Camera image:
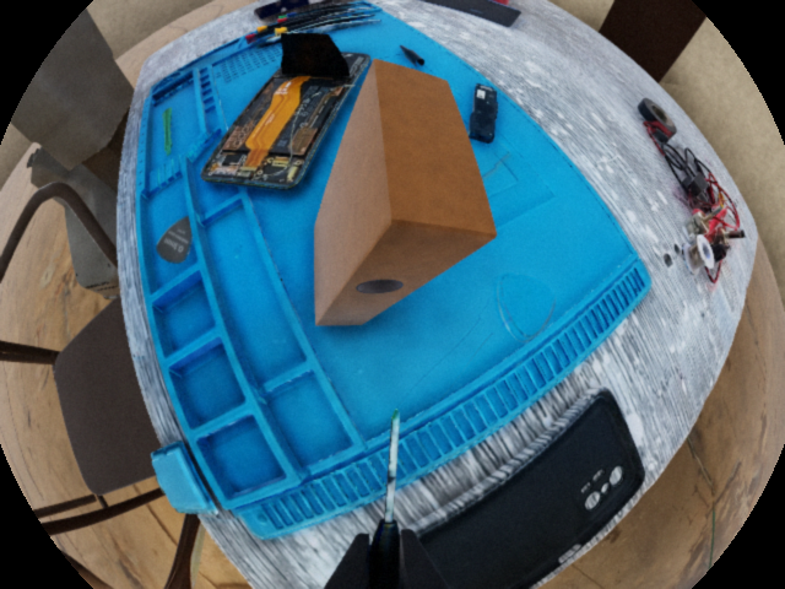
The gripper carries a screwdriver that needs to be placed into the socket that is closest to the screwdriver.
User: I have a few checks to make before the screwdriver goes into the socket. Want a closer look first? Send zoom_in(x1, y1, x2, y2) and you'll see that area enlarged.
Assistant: zoom_in(190, 260, 500, 570)
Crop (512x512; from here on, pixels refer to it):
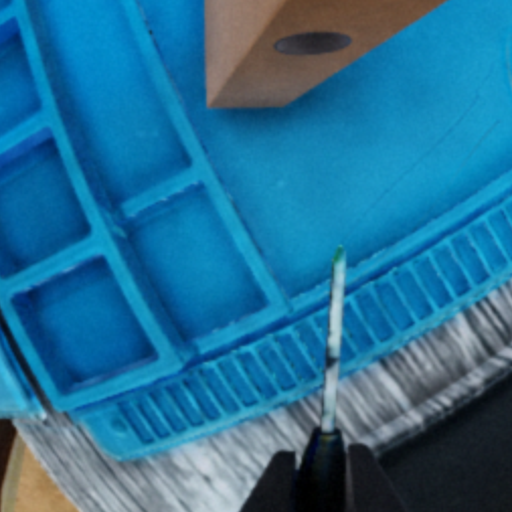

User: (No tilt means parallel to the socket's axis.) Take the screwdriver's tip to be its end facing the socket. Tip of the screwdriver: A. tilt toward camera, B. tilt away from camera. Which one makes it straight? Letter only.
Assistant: A

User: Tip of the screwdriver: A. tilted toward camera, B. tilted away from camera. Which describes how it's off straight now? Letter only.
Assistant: B
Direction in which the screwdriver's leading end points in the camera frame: [0.07, -0.93, 0.37]
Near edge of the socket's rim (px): (311, 33)
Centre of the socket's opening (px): (312, 44)
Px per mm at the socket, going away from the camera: 1.7

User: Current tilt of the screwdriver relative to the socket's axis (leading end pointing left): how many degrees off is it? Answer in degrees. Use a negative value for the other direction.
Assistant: -9
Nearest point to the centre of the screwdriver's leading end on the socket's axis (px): (330, 248)

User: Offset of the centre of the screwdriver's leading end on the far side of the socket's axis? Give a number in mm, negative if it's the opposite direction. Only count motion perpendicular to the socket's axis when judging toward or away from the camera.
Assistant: 4.0

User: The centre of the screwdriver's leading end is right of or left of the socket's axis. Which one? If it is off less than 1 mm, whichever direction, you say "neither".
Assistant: Right

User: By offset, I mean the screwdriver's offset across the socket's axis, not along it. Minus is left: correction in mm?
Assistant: -1.7 mm
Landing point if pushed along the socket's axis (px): (322, 50)
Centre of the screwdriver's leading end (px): (340, 244)
